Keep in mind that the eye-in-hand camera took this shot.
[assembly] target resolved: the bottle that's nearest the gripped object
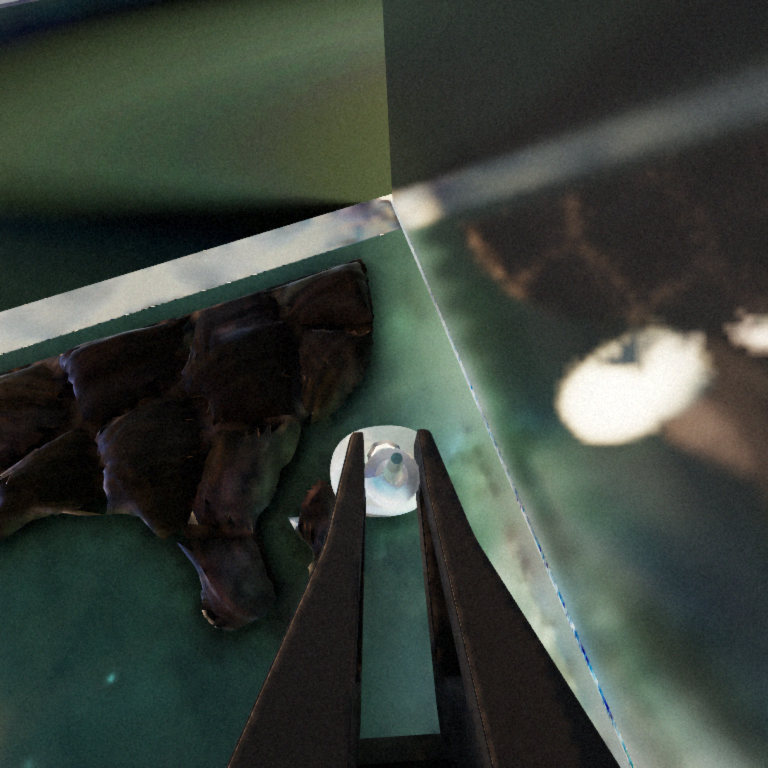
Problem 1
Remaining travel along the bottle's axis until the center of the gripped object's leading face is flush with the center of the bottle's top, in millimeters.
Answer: Hard to tell when looking along the axis: probably 2 to 17 mm. A look from the side would help.
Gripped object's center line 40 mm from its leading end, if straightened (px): (396, 462)
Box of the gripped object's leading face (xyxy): [363, 452, 417, 507]
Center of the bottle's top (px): (385, 457)
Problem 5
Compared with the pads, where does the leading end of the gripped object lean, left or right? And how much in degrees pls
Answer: Right, 1°
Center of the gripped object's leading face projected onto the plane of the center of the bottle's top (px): (389, 483)
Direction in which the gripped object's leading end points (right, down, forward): [-0.01, 0.32, 0.95]
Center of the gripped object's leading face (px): (390, 479)
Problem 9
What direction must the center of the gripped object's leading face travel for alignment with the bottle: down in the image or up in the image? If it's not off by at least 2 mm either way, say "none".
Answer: Up
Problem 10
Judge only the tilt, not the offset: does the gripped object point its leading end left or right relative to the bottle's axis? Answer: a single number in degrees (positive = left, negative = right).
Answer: 0
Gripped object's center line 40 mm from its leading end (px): (395, 462)
